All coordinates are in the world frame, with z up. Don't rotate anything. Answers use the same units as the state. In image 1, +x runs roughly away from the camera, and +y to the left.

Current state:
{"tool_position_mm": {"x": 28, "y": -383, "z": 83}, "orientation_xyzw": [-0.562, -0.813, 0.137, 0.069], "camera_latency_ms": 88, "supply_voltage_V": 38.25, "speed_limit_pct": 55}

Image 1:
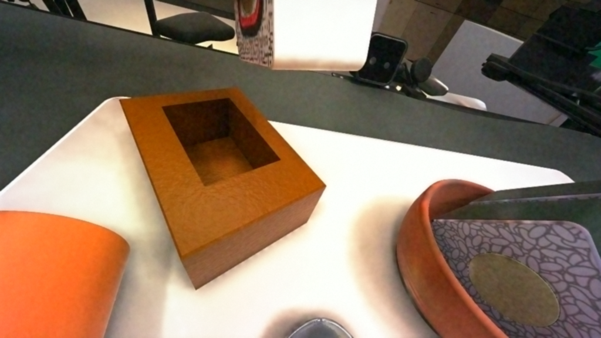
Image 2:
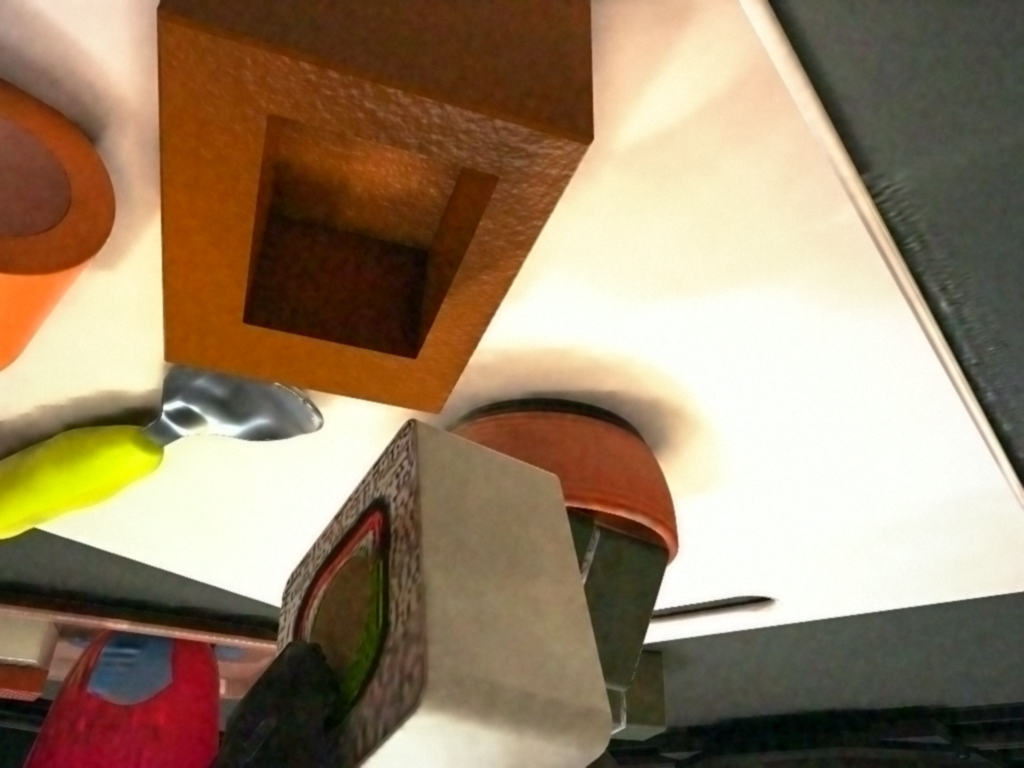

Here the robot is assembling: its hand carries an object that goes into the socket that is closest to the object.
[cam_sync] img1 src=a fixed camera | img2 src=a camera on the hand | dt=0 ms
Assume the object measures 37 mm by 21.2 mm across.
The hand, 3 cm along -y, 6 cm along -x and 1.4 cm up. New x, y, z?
{"x": -32, "y": -413, "z": 97}
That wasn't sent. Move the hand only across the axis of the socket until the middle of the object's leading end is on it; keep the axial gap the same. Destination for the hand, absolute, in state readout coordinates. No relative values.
{"x": 32, "y": -363, "z": 83}
